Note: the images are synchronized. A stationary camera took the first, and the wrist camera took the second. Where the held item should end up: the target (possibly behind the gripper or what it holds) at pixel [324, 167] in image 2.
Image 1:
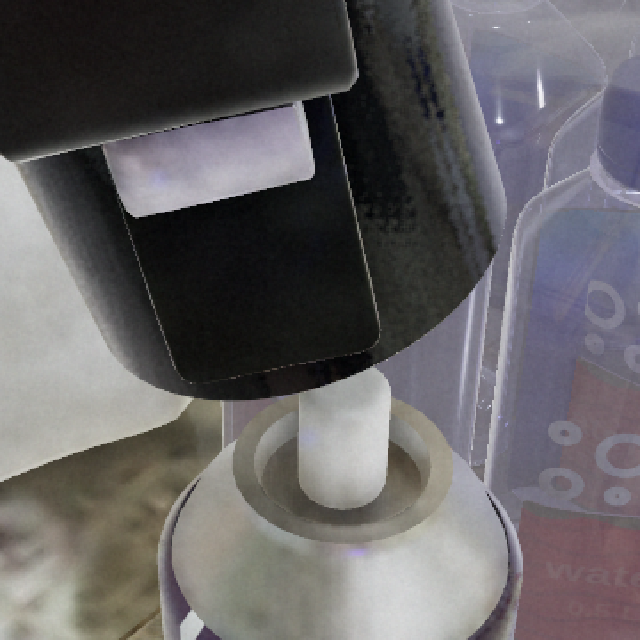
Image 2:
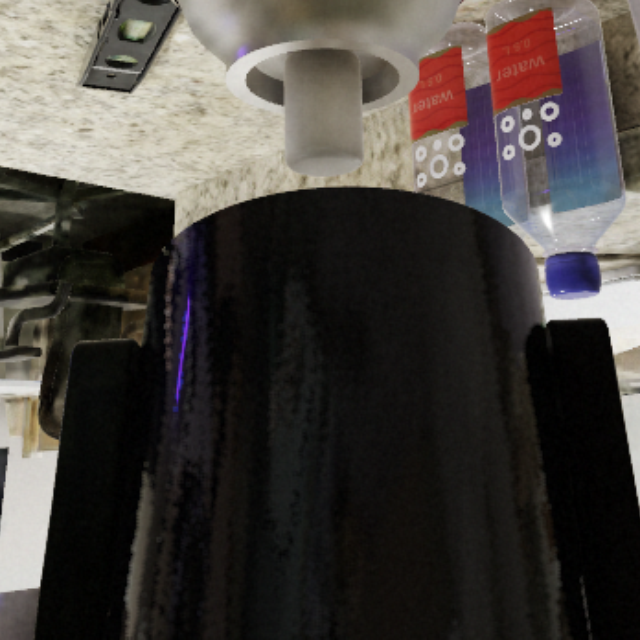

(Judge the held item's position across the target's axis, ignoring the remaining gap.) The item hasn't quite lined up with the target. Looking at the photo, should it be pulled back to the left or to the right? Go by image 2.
It should be pulled back to the left.

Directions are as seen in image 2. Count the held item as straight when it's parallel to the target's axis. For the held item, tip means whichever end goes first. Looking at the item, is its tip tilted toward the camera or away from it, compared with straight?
away

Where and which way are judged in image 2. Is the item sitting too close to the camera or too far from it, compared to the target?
Too close

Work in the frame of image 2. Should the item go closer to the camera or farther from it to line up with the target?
Farther
